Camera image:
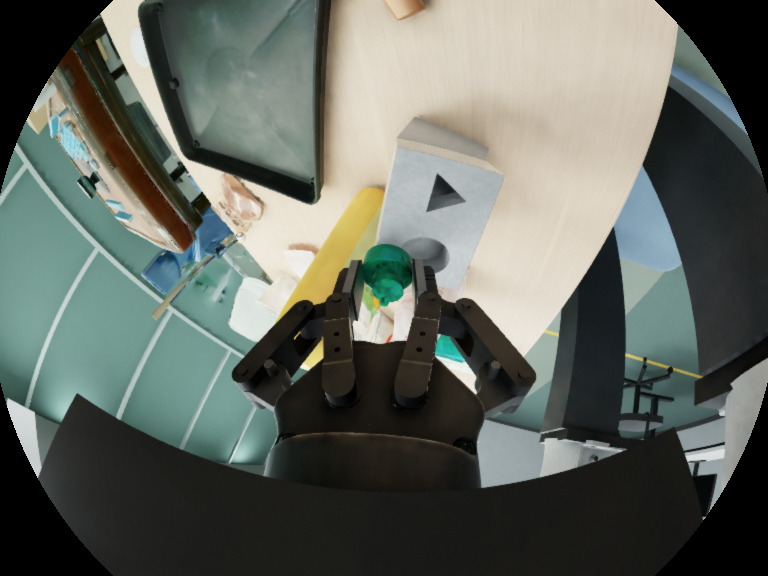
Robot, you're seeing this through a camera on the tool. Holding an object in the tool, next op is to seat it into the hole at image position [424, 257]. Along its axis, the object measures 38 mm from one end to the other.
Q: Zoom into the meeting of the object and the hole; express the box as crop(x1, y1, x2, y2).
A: crop(320, 180, 500, 360)
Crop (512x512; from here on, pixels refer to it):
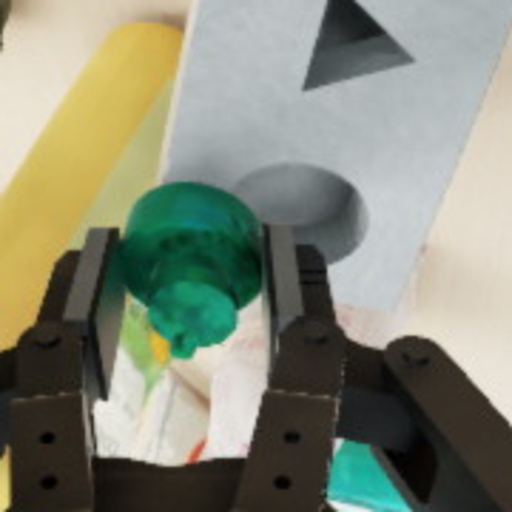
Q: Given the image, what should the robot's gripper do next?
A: Swing the object's rear end 4 degrees away from the camera, pivoting on its leading end. Move the object 27.0 mm right and 3.5 mm away from the camera. Then push it straight in.
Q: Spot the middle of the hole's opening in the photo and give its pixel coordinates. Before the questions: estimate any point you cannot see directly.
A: [296, 219]
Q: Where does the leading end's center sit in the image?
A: [194, 234]
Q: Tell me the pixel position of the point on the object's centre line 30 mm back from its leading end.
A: [192, 300]
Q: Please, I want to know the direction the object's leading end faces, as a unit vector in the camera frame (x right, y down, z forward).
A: [0.02, -0.57, 0.82]
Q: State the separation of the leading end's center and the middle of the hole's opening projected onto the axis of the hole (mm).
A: 8.8 mm
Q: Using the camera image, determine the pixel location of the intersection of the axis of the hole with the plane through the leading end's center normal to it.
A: [299, 237]
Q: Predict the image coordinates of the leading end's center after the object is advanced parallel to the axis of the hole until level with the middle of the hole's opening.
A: [194, 215]
